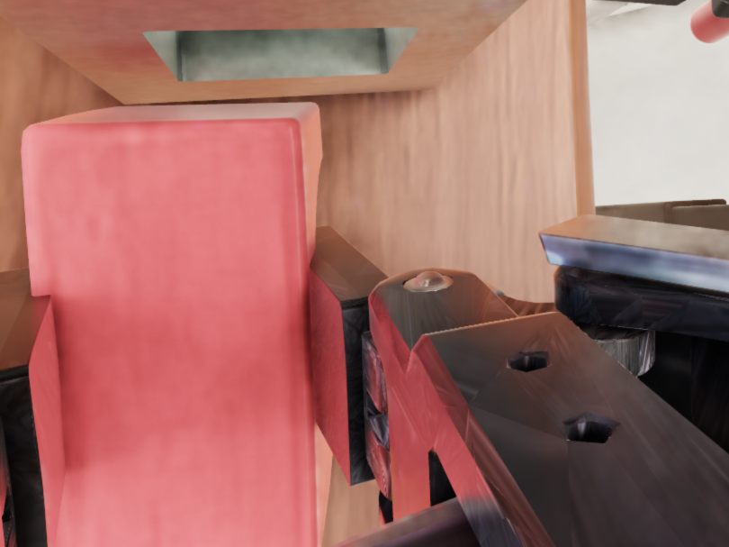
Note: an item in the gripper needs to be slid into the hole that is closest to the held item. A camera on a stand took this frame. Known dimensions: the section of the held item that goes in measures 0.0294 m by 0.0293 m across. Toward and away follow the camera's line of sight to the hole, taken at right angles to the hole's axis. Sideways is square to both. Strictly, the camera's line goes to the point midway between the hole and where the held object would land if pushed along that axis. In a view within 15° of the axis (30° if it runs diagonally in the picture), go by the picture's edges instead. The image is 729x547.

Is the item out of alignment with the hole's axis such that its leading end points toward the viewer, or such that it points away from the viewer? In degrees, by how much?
toward, 13°

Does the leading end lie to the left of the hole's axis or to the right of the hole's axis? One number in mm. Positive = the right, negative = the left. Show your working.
Leading end at [196, 109], hole at [289, 56]
Gap along the axis ≈ 7.4 mm
Pushed straight in, it lands at [193, 55]
Its miss has a component of 95.7 px to the left
Scale that way ≈ 7.88 px/mm
Offset = 95.7 / 7.88 = 12.1 mm
=> -12.1

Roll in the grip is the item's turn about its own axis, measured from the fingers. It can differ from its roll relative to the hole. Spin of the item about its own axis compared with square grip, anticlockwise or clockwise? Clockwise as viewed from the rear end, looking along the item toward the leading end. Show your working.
Across its leading end, its midline runs from [71, 112] to [312, 106]
Square in the fingers, that would run from [61, 115] to [310, 104]
So it's rolled about 17° anticlockwise
=> anticlockwise

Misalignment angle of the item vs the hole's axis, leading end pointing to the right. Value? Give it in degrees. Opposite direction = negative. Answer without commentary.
1

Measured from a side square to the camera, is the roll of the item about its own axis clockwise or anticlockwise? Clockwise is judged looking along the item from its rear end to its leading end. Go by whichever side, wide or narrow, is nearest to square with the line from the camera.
anticlockwise

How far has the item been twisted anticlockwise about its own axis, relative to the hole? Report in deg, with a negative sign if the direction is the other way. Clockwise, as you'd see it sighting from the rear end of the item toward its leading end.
8

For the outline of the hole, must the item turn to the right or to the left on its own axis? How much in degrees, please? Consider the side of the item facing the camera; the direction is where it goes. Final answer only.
right, 8°

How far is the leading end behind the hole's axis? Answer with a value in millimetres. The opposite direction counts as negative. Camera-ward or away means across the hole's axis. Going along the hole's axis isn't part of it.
-1.9

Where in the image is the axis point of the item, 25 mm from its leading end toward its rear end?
[206, 290]

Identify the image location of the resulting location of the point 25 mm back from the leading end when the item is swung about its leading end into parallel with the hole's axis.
[206, 298]

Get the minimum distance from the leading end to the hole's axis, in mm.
12.3 mm
